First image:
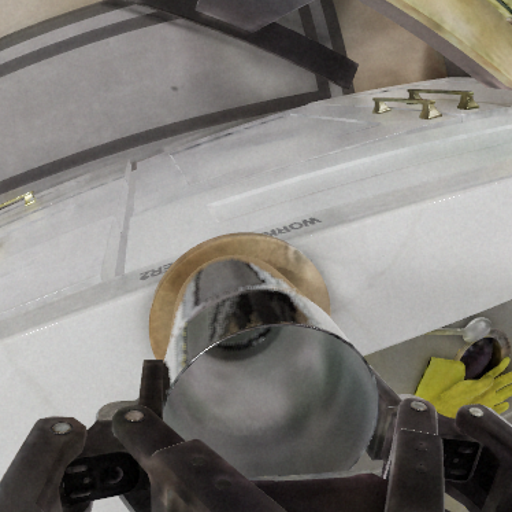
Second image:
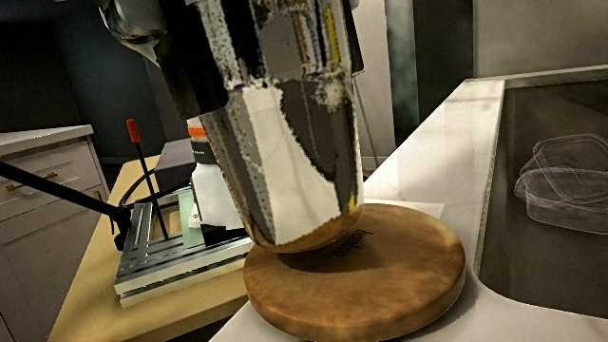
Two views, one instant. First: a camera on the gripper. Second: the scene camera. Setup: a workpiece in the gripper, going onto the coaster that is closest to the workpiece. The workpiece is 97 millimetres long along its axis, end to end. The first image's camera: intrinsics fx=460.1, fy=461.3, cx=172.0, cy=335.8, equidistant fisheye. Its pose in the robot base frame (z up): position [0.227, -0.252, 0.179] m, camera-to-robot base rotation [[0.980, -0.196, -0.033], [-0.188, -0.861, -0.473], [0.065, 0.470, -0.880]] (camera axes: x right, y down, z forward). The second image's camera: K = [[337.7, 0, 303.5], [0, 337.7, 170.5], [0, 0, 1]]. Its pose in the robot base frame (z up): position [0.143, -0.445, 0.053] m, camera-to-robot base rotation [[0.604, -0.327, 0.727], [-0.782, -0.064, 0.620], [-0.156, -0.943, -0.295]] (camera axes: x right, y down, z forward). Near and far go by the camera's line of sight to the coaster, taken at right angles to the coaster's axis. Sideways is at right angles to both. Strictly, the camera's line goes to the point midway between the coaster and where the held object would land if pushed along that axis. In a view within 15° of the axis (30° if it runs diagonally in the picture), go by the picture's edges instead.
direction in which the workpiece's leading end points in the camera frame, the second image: [0.24, 0.93, 0.27]
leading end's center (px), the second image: [308, 227]
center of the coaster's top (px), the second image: [347, 245]
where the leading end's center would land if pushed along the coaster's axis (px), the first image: [229, 300]
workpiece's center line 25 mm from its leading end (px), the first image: [239, 327]
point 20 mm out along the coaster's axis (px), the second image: [342, 205]
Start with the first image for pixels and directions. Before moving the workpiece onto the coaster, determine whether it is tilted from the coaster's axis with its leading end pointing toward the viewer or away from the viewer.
away
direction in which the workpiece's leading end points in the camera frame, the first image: [-0.01, -0.41, 0.91]
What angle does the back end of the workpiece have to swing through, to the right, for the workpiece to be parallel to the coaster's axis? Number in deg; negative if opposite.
+1
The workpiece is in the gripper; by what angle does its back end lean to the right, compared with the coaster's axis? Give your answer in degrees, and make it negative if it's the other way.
-1
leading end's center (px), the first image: [232, 307]
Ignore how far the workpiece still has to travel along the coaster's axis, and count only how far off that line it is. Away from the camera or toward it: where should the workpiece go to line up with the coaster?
Away from it
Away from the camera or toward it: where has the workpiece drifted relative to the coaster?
Toward it
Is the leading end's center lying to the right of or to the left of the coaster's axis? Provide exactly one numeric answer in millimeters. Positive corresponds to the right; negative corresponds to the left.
-1
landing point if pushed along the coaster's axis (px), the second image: [311, 243]
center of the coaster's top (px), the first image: [243, 328]
